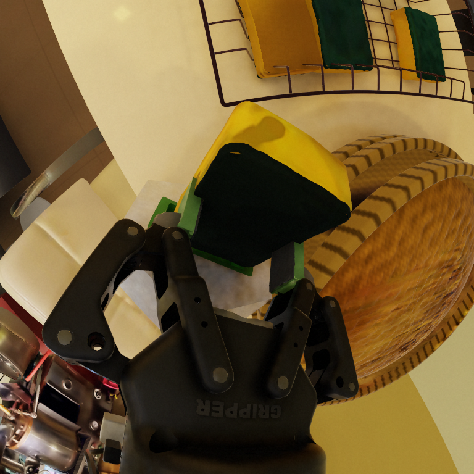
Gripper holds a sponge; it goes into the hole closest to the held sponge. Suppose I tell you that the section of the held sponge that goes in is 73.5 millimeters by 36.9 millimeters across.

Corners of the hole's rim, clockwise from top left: [169, 202], [245, 237], [245, 270], [155, 233]
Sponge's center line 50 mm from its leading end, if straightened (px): [246, 188]
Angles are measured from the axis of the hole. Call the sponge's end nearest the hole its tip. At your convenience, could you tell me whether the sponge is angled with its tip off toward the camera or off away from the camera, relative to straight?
Away
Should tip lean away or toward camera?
toward
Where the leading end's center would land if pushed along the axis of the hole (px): [210, 238]
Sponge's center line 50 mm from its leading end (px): [244, 206]
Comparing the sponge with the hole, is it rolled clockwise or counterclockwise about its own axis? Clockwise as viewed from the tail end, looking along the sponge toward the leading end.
Counterclockwise
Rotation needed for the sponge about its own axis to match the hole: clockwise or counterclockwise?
Clockwise
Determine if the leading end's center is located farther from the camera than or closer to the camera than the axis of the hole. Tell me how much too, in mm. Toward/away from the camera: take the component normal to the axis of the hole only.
0 mm
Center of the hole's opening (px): [205, 235]
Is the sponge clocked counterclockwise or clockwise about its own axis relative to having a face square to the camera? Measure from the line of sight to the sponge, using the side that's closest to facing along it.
Counterclockwise
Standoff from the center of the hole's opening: 6 mm
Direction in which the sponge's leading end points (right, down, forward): [-0.46, 0.34, 0.82]
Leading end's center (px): [213, 234]
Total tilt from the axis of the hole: 21°
